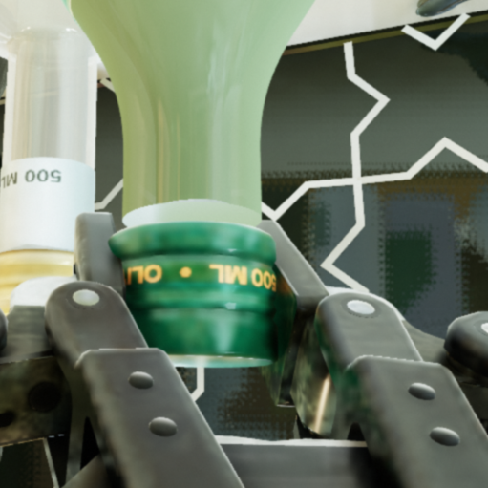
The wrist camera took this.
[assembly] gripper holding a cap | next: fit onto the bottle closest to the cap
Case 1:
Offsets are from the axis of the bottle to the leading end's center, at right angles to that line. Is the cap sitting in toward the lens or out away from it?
out
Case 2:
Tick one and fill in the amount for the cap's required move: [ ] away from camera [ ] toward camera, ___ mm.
Toward camera, 3.8 mm
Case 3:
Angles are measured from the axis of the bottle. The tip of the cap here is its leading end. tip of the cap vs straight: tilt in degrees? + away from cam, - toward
-2°
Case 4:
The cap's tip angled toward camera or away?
toward
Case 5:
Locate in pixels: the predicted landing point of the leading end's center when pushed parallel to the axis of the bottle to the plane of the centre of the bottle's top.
(189, 226)
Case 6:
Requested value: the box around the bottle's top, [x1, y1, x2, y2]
[122, 201, 262, 237]
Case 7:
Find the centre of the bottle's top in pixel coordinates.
(191, 221)
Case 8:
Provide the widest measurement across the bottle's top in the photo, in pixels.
140 px
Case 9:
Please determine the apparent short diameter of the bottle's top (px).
36 px
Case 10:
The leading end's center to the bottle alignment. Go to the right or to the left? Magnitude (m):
Right, 0.0002 m
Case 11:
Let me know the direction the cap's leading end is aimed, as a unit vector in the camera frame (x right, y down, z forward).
[0.04, -0.98, 0.21]
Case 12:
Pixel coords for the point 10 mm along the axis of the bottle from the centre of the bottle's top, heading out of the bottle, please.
(191, 274)
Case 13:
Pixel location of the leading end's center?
(189, 238)
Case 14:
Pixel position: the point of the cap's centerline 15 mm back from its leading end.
(190, 317)
